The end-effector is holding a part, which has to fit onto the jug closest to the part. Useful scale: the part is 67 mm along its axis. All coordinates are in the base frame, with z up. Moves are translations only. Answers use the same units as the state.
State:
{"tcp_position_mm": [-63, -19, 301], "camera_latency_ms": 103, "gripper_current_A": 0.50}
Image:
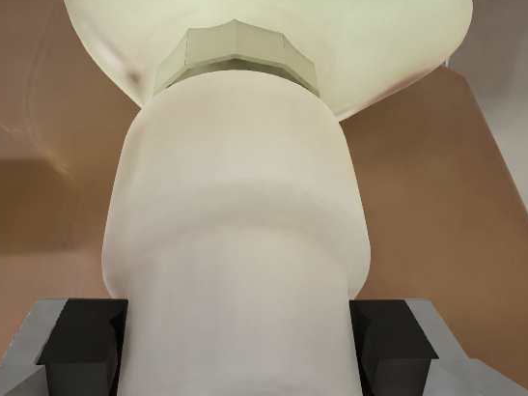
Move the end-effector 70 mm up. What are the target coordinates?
[-63, -19, 371]
